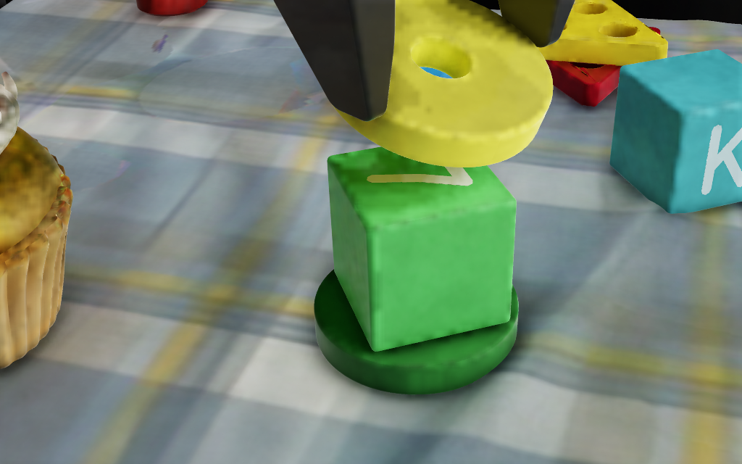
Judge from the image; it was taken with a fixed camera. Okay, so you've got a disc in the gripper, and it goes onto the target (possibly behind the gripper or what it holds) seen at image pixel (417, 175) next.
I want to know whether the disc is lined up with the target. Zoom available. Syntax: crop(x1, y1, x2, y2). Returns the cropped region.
crop(260, 0, 610, 350)
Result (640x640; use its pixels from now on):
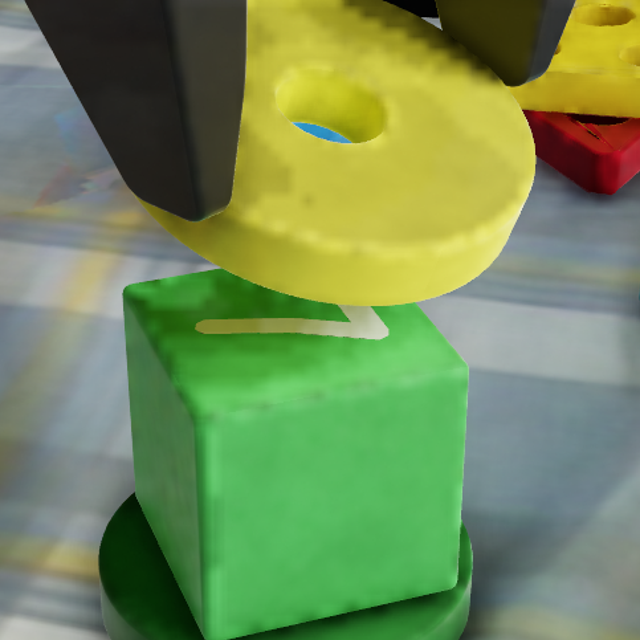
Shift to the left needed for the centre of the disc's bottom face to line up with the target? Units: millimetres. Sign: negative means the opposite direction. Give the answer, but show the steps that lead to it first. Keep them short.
Bottom at [312, 161], target at [288, 320]
Gap along the axis ≈ 16.3 mm
Pushed straight on, it lands at [312, 296]
Its miss has a component of 24.4 px to the right
Scale that way ≈ 9.14 px/mm
Offset = 24.4 / 9.14 = 2.7 mm
Answer: 2.7
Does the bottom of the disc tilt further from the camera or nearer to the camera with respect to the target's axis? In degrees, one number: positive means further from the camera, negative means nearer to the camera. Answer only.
14
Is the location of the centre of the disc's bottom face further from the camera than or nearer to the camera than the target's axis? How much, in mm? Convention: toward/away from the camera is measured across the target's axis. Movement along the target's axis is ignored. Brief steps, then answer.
Bottom at [312, 161], target at [288, 320]
Gap along the axis ≈ 16.3 mm
Pushed straight on, it lands at [312, 296]
Its miss has a component of 24.1 px further from the camera
Scale that way ≈ 4.53 px/mm
Offset = 24.1 / 4.53 = 5.3 mm
Answer: Further, 5.3 mm
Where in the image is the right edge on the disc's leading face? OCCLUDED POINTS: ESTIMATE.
[510, 201]
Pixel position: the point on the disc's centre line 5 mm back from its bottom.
[325, 124]
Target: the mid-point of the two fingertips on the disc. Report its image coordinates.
[350, 130]
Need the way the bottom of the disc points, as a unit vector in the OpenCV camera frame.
[-0.22, 0.66, 0.72]
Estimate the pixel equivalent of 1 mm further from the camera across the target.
4.6
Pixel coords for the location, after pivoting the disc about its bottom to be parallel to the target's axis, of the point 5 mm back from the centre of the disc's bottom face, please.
[312, 117]
